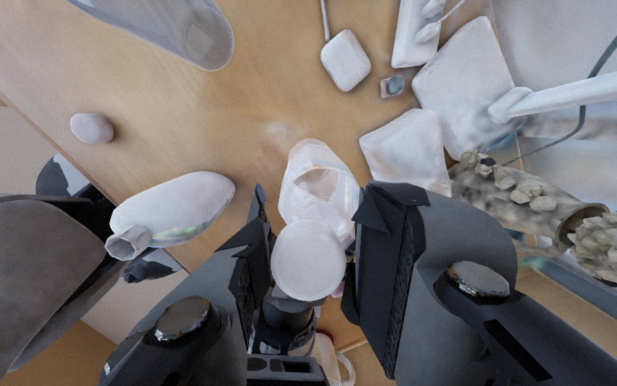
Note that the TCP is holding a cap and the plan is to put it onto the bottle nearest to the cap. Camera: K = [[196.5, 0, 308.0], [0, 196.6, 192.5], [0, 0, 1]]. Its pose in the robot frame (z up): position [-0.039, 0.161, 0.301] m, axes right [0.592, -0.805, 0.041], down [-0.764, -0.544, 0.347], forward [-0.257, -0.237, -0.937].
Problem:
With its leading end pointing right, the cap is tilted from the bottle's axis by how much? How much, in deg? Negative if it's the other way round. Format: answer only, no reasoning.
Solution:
-2

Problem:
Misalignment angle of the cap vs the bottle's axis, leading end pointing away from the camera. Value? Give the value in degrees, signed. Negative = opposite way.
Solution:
+18

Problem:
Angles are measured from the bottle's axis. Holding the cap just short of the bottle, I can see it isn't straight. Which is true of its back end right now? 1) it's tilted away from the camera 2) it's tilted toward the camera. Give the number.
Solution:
2

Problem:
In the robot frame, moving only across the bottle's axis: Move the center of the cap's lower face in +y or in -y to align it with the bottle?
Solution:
-y

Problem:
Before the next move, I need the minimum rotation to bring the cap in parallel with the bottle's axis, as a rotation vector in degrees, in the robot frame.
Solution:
[11, -14, 0]

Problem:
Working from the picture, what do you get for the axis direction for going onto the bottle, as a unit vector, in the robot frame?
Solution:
[0.00, 0.00, -1.00]

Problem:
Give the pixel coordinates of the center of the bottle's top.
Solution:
[332, 234]

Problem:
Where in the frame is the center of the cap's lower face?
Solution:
[307, 249]

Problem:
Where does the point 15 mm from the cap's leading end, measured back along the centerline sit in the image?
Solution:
[308, 262]

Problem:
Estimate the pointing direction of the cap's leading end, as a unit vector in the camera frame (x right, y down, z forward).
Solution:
[-0.03, -0.05, 1.00]

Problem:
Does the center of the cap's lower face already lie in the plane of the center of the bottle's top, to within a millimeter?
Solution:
No

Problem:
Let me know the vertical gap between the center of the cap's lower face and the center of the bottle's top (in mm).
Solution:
11 mm

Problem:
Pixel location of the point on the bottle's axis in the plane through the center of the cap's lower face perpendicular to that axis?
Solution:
[336, 247]

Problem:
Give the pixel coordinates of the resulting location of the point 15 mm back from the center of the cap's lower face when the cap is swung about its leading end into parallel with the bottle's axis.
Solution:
[309, 273]

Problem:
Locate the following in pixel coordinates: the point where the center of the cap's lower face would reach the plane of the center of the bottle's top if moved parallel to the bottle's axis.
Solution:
[306, 236]
